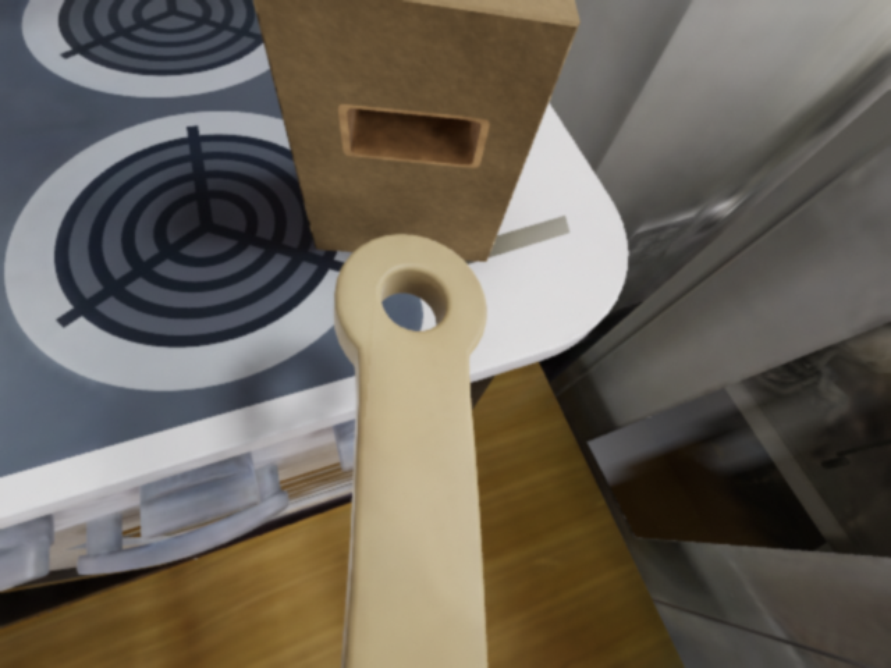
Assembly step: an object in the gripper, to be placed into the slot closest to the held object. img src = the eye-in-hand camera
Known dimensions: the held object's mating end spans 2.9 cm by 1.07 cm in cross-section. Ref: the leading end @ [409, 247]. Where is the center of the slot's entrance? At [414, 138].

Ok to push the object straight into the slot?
Not yet. Turn the object 7.8° anticlockwise, as seen from its rear end. Then guide it straight in.
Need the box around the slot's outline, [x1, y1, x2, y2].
[346, 105, 482, 166]
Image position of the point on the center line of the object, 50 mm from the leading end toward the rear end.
[408, 504]
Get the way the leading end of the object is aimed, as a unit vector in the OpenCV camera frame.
[-0.04, -0.91, 0.41]
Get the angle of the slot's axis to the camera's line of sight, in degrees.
39.4°
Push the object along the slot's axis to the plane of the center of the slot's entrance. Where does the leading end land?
[413, 138]
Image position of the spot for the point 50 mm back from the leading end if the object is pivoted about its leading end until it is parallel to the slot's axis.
[399, 505]
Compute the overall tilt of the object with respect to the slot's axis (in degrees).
1.7°
